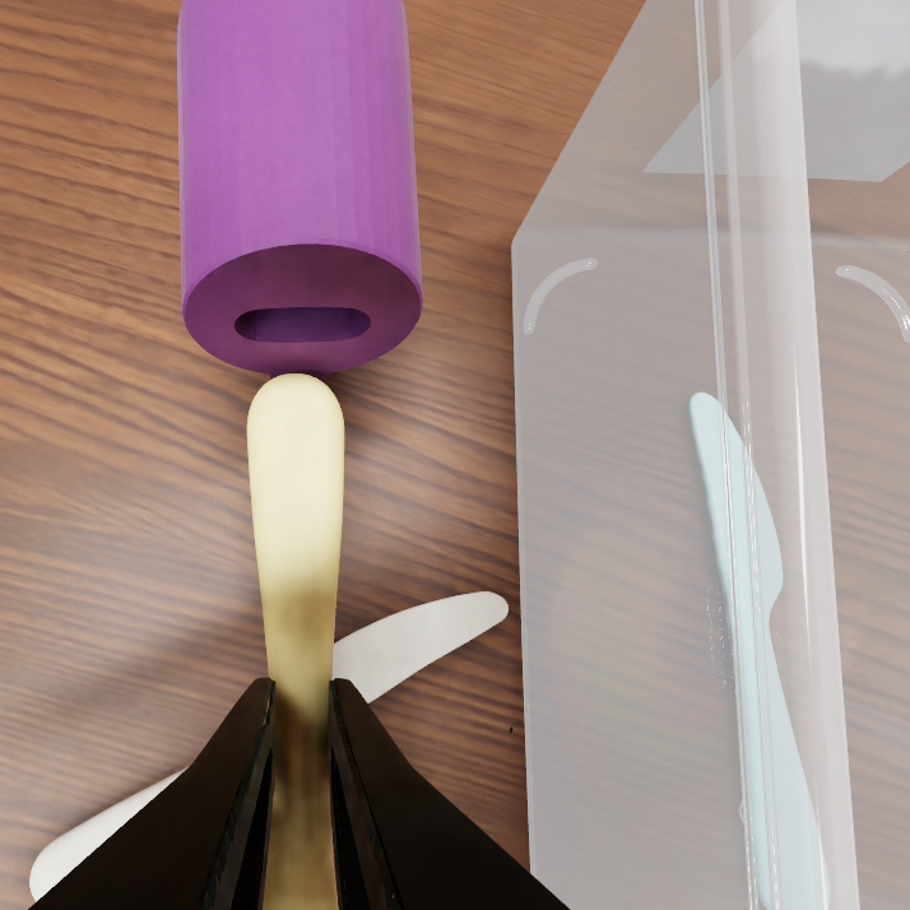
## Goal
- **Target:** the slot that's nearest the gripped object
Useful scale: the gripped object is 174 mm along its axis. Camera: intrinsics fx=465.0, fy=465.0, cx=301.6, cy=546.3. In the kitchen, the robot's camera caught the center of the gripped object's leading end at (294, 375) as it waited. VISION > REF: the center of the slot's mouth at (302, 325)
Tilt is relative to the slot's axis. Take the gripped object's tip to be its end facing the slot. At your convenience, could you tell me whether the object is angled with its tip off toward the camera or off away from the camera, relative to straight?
Away

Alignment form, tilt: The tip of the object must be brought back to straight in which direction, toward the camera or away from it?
The tip must be brought back 3° toward the camera.

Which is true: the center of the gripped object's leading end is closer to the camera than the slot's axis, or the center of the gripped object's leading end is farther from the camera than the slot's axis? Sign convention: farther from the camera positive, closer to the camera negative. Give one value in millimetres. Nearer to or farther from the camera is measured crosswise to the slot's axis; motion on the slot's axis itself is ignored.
17.3

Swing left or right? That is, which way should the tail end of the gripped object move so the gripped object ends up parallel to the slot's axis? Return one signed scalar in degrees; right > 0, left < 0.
0

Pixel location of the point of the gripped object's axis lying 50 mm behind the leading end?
(300, 590)

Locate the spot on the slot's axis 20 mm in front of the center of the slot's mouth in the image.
(306, 425)

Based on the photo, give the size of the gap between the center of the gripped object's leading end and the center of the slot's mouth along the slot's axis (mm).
2.2 mm

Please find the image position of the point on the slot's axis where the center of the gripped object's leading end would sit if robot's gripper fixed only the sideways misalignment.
(303, 336)

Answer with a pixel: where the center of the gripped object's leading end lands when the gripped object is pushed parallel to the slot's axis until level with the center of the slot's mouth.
(293, 366)

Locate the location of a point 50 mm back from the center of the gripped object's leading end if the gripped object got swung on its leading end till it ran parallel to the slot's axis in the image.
(302, 590)
